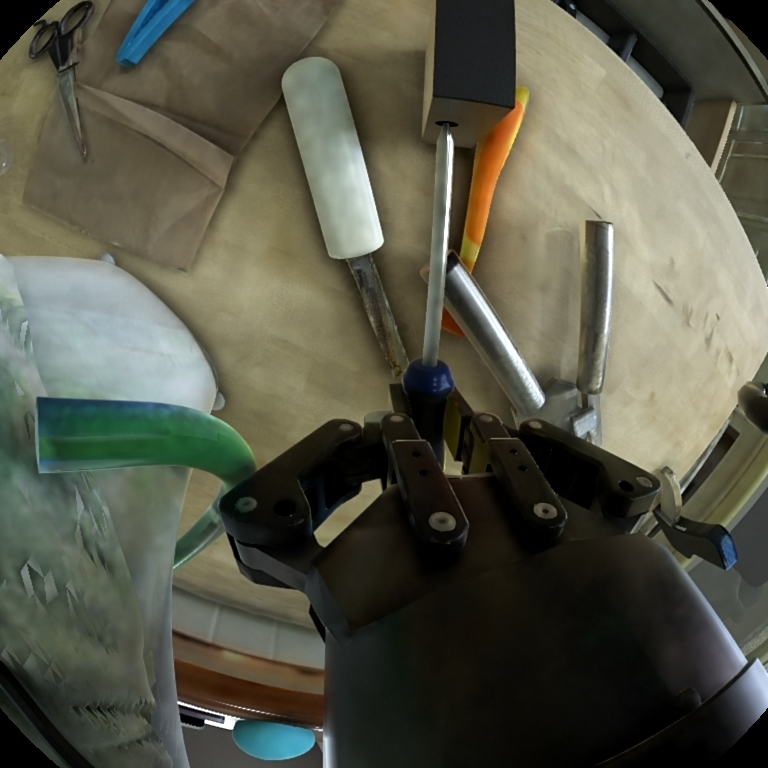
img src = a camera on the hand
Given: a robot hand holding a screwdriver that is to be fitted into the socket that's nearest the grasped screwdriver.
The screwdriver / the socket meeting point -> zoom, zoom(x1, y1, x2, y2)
zoom(380, 80, 500, 200)
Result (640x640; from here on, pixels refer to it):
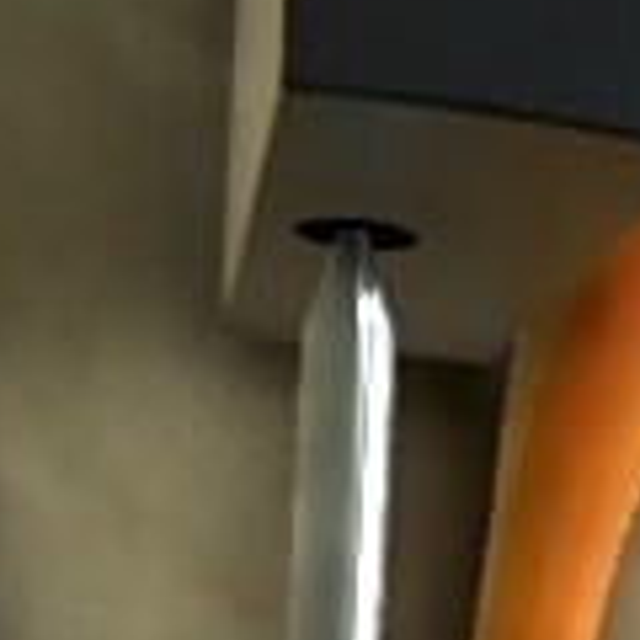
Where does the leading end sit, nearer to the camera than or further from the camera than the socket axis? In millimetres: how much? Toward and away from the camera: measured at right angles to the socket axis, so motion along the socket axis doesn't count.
Nearer, 9.5 mm
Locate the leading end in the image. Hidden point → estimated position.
x=353, y=232
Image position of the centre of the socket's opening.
x=356, y=234
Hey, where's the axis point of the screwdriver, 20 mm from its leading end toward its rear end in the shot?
x=343, y=491
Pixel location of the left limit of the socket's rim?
x=293, y=229
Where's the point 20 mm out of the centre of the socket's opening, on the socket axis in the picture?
x=342, y=476
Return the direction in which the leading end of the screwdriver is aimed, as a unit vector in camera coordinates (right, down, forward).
[0.03, -0.88, -0.47]
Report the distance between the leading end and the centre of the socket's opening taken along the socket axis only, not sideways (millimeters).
2.5 mm
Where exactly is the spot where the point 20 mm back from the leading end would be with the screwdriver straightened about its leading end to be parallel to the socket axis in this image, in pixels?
x=338, y=490
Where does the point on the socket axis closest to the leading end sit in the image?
x=355, y=264
